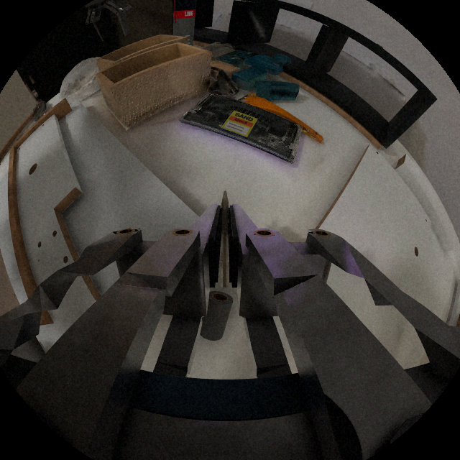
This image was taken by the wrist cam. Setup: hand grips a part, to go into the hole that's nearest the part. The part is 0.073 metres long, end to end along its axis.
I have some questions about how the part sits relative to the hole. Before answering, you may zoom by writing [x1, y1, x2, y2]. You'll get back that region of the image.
[190, 220, 290, 320]
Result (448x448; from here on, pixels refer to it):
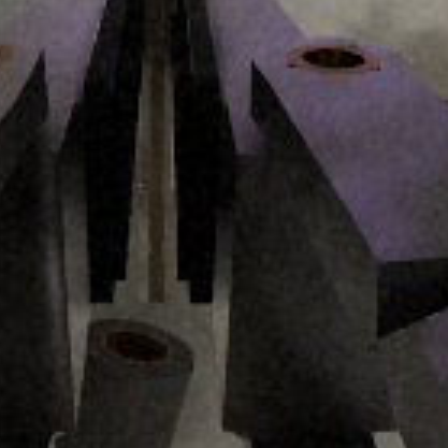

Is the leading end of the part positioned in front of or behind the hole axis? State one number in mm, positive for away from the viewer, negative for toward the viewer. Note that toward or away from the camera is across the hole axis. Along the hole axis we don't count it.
-0.7

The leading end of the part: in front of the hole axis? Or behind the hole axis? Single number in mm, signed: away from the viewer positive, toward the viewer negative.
-0.7

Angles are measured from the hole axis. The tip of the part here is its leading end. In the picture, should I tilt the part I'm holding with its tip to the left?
Yes

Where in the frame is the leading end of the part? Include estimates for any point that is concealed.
[156, 296]

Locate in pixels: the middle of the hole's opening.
[136, 346]

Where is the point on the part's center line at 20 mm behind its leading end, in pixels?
[156, 188]

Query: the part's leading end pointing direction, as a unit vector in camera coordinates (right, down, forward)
[-0.01, 0.99, 0.11]

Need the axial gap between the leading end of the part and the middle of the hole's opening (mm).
10.7

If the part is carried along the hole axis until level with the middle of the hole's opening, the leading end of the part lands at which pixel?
[142, 349]
